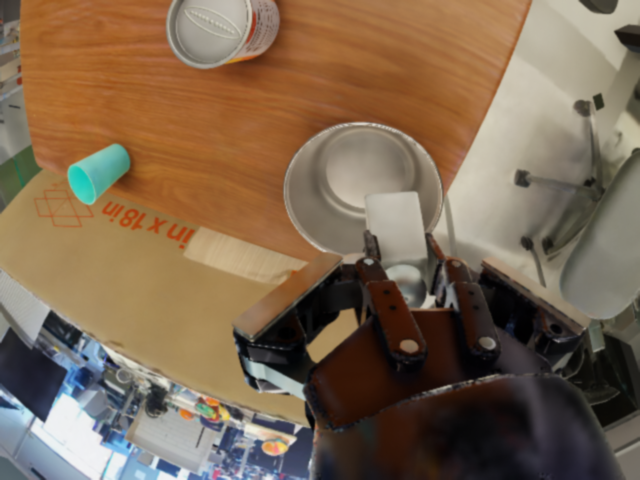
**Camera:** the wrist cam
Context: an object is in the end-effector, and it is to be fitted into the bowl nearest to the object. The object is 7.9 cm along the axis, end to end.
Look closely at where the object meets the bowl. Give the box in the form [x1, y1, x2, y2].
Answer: [170, 40, 520, 390]
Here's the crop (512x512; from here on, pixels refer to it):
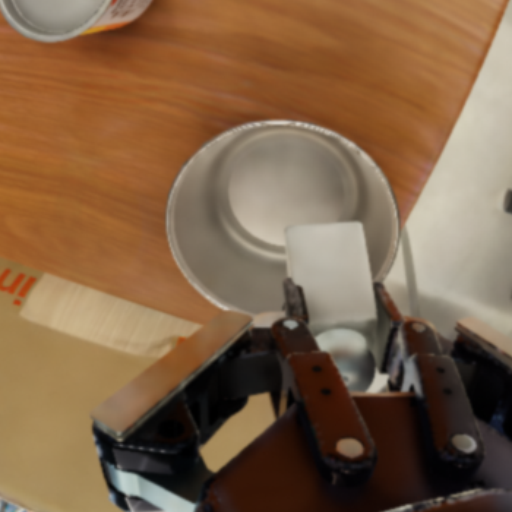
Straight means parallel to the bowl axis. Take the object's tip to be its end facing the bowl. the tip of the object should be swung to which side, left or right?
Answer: right
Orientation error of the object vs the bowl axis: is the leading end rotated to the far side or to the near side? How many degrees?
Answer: Near side, 5.7 degrees
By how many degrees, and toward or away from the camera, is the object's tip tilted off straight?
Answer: 5.7 degrees, toward the camera.
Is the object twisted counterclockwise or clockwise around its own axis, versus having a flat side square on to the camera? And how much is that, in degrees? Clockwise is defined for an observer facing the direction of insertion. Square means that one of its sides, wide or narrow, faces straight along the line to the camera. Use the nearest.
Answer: Clockwise, 7.1 degrees
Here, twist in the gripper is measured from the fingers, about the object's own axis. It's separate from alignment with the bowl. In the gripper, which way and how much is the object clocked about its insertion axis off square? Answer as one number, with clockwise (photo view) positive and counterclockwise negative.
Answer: -7.8°
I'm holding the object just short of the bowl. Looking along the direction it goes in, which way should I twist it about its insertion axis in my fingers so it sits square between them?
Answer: Clockwise
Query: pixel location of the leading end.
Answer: [323, 253]
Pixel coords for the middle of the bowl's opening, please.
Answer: [281, 237]
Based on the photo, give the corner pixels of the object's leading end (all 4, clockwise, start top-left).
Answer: [283, 224], [362, 219], [358, 279], [288, 283]
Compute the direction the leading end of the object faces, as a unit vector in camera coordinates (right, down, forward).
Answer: [0.08, -0.69, 0.72]
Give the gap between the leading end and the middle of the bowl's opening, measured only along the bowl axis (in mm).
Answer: 11.5 mm
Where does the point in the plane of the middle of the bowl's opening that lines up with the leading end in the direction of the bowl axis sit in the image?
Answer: [323, 240]
